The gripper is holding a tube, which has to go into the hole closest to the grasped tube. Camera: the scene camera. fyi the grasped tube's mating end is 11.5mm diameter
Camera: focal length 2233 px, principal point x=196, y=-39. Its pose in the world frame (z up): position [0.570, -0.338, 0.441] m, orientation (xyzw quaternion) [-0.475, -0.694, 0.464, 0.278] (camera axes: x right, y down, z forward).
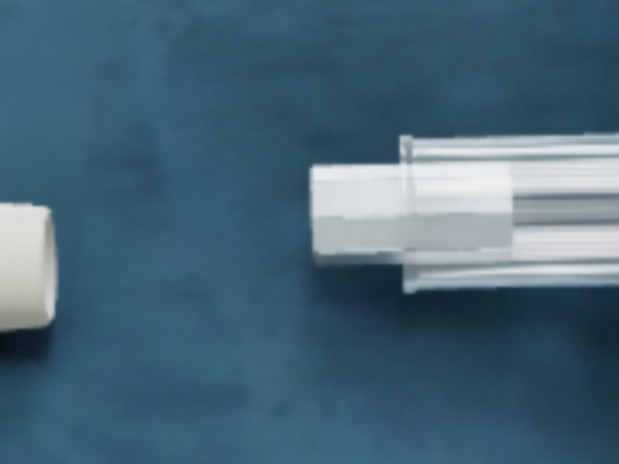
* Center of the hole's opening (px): x=49, y=265
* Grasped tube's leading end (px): x=313, y=216
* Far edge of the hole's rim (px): x=55, y=265
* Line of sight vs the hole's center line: 83°
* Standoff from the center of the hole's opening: 0.0326 m
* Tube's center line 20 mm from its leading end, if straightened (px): x=473, y=212
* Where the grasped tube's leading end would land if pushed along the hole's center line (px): x=53, y=222
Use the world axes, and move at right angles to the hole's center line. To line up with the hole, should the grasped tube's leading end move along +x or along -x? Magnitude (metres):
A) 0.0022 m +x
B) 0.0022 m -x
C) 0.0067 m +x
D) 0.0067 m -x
C
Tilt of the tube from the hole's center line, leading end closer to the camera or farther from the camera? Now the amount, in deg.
2° farther
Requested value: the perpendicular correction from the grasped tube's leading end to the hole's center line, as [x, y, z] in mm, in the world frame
[6.7, 2.6, -1.8]
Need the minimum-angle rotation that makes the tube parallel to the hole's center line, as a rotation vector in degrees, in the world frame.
[-1, 0, 1]
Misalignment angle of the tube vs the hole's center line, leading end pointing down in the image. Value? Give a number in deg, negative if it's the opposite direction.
0
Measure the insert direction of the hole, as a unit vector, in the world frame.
[0.36, -0.93, 0.00]
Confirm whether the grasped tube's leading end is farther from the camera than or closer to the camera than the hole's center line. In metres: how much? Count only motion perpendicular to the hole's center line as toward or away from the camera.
Unclear from this view: somewhere between 0.0030 m closer and 0.0110 m farther. A closer look or another angle would help.
